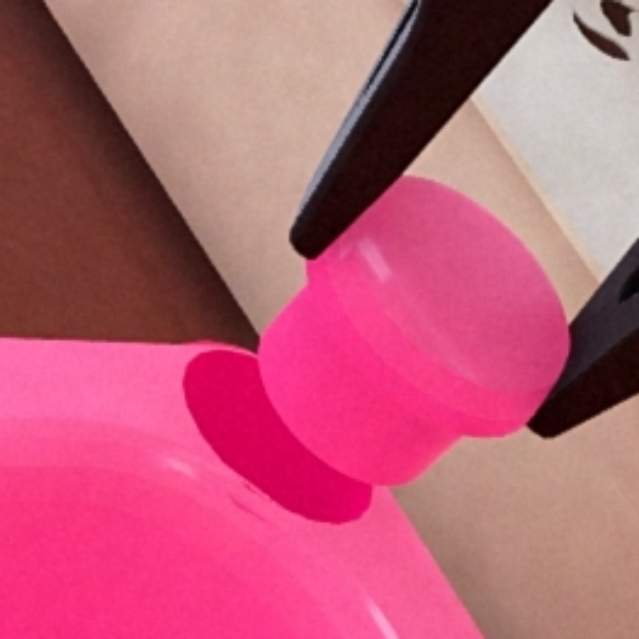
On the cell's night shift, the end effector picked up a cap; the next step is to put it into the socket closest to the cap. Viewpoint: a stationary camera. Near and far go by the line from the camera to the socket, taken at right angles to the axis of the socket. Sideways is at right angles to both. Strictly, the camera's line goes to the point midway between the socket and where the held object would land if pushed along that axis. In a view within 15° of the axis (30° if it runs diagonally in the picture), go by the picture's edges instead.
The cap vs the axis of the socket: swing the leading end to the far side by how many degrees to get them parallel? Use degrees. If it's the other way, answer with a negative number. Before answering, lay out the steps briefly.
If it were straight, the cap would be seen about 61° from end-on
It's seen about 54° from end-on
Its upper end leans 61 - 54 = 7° to the near side, so its leading end points to the far side
Answer: -7
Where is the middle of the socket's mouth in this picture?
(277,437)
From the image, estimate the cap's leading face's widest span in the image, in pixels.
215 px
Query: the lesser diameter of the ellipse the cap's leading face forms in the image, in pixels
125 px
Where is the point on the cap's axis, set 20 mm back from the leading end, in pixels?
(461,282)
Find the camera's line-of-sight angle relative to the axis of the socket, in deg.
60°
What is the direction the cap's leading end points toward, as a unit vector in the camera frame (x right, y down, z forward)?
[-0.56, 0.58, 0.59]
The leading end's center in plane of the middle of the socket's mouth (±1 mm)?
No
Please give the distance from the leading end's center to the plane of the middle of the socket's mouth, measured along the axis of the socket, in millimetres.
8.7 mm
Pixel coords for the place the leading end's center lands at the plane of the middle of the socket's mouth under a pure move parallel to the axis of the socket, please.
(298,452)
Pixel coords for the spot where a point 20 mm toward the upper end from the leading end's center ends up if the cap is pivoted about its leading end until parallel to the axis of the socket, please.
(462,267)
